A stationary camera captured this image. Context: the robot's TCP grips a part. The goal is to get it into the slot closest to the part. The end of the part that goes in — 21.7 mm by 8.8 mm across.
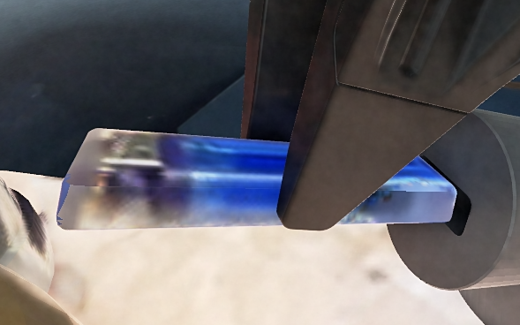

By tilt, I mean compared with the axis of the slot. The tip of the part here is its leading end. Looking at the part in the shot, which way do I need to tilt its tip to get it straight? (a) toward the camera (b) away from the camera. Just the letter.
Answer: b
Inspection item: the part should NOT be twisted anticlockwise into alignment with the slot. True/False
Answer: True
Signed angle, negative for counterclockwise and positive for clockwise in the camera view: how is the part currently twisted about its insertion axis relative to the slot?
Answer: -4°
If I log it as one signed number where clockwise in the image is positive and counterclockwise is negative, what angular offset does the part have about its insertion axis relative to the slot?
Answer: -4°
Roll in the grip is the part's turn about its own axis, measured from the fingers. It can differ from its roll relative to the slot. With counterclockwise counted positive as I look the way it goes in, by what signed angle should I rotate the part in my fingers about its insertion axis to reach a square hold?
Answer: -2°
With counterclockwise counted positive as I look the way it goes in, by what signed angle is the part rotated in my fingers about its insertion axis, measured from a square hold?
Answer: 2°
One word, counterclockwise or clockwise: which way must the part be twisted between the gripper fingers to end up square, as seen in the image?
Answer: clockwise
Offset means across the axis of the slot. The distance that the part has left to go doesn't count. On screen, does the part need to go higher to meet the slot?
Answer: No
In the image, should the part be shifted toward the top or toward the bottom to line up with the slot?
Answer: Toward the bottom
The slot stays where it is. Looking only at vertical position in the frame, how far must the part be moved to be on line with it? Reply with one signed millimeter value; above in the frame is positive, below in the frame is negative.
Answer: -2.0 mm
